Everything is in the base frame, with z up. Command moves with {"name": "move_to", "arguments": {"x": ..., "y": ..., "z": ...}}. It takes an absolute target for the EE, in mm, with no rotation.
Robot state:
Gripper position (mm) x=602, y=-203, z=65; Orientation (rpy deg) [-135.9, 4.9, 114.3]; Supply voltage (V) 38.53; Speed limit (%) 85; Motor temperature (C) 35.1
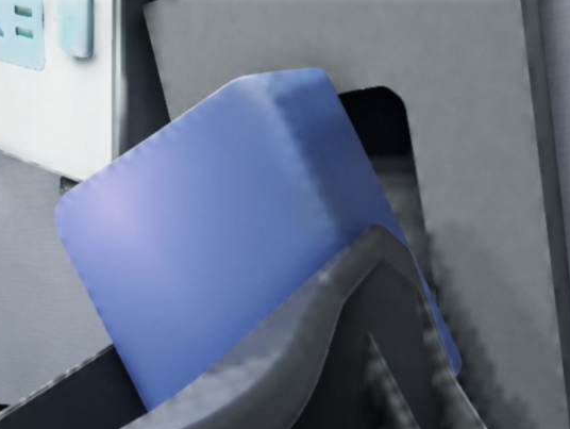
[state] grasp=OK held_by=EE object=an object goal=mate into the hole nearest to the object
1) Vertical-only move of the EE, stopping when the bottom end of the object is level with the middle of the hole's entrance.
{"name": "move_to", "arguments": {"x": 602, "y": -203, "z": 42}}
